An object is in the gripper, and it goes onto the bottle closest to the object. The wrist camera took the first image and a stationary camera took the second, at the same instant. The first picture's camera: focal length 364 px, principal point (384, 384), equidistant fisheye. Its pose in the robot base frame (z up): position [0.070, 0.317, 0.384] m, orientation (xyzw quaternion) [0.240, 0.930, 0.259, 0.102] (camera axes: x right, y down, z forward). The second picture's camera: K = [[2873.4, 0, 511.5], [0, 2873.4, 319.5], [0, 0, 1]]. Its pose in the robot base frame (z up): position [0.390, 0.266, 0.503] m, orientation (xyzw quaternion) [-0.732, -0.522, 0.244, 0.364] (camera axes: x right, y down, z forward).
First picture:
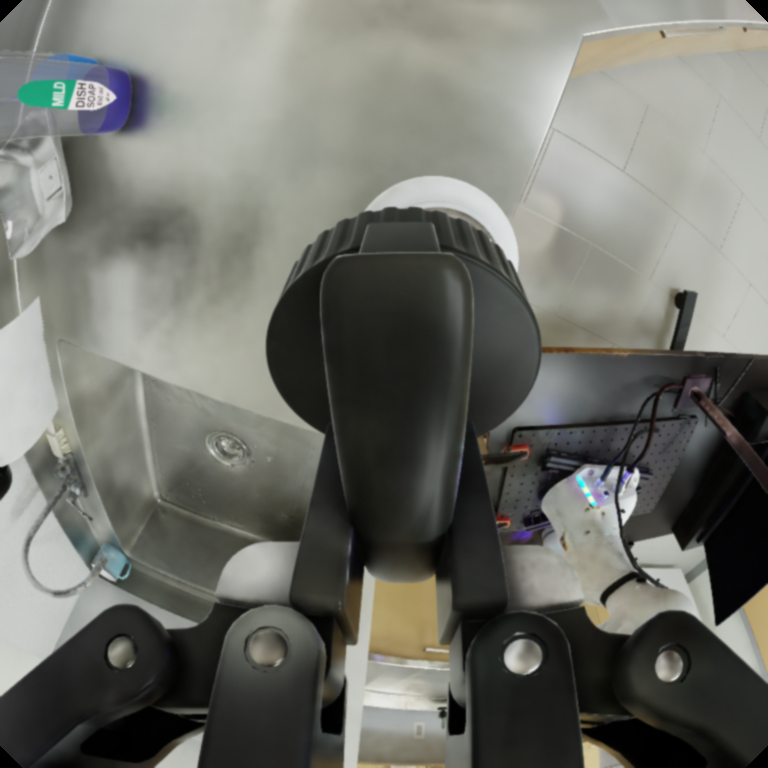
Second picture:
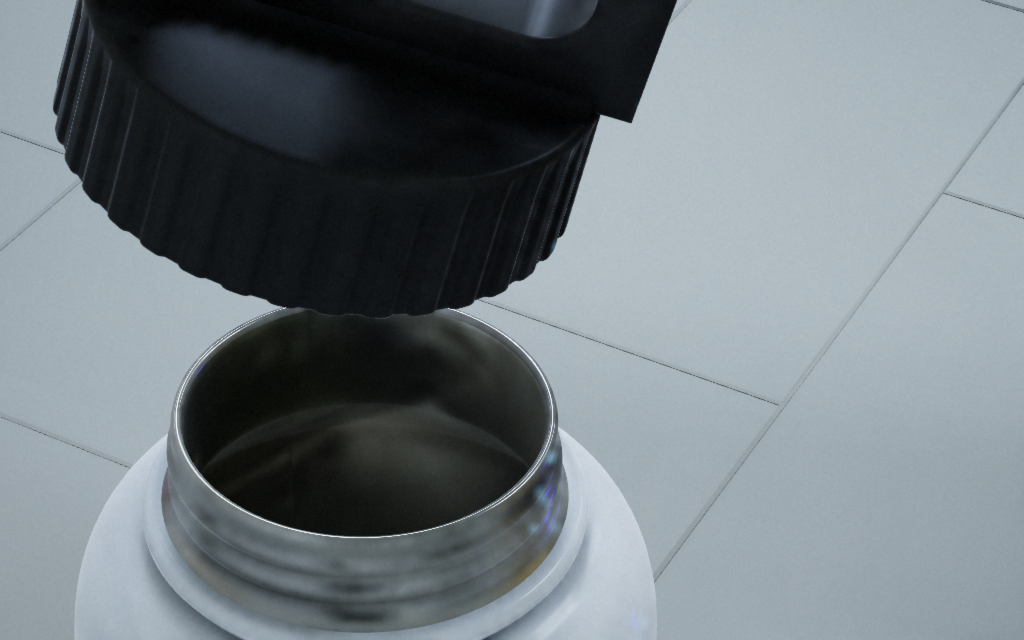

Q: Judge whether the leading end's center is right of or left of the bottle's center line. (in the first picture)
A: Left

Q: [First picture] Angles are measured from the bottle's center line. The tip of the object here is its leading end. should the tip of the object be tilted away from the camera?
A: yes

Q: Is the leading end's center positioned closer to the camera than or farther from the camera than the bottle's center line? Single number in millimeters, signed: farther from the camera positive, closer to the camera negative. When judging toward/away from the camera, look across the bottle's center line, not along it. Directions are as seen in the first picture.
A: -5
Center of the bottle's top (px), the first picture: (440, 280)
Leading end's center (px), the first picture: (403, 323)
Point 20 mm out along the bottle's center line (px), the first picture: (444, 294)
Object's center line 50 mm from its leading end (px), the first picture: (400, 479)
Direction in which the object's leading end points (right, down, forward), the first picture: [0.05, -0.71, 0.71]
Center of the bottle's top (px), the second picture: (365, 410)
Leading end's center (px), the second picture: (315, 146)
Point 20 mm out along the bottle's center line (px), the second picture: (364, 303)
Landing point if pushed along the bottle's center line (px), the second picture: (322, 473)
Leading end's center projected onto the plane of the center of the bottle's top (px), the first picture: (405, 272)

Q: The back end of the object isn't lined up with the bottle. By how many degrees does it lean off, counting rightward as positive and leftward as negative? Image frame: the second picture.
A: +13°
